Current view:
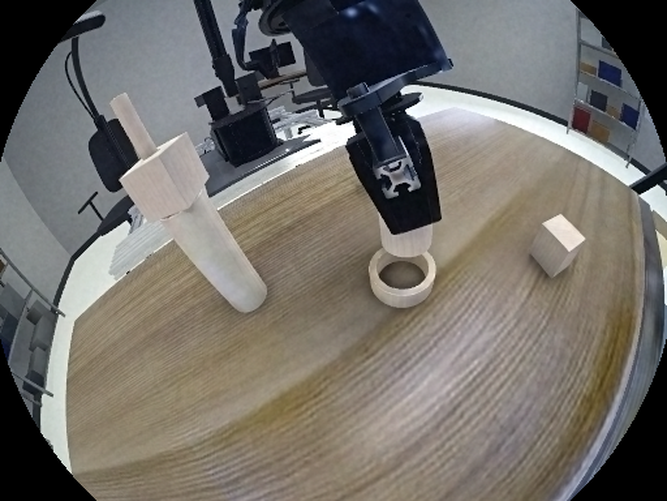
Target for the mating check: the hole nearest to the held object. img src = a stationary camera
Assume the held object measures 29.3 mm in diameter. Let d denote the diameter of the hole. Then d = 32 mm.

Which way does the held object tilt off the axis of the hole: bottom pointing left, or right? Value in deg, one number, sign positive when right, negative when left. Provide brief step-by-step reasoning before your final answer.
Bottom at (406, 240)
10 mm back along its center line: (406, 226)
If it were straight, that would be at (406, 227)
The difference has a component of 0.6 px left
At about 1.79 px/mm, that's 0.6 / 1.79 = 0.3 mm
Its upper end leans asin(0.3 / 10) = 2° that way, so its bottom points right
=> 2
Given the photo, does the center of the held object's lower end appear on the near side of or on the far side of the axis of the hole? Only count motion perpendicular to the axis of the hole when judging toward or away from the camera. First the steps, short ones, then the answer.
Bottom at (406, 240), hole at (402, 266)
Gap along the axis ≈ 16.5 mm
Pushed straight in, it lands at (405, 258)
Its miss has a component of 7.7 px to the far side
Scale that way ≈ 1.25 px/mm
Offset = 7.7 / 1.25 = 6.2 mm
=> far side
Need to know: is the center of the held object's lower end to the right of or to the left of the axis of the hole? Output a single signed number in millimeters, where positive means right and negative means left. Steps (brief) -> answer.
Bottom at (406, 240), hole at (402, 266)
Gap along the axis ≈ 16.5 mm
Pushed straight in, it lands at (405, 258)
Its miss has a component of 2.9 px right
Scale that way ≈ 1.59 px/mm
Offset = 2.9 / 1.59 = 1.8 mm
=> 1.8
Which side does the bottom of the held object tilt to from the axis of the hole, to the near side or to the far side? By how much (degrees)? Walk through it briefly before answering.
If it were straight, the held object would be seen about 44° from end-on
It's seen about 51° from end-on
Its upper end leans 51 - 44 = 7° to the far side, so its bottom points to the near side
=> 7° to the near side
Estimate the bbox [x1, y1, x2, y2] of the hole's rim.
[376, 246, 428, 288]
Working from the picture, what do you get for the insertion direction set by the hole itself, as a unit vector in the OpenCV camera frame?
[0.20, 0.67, 0.72]
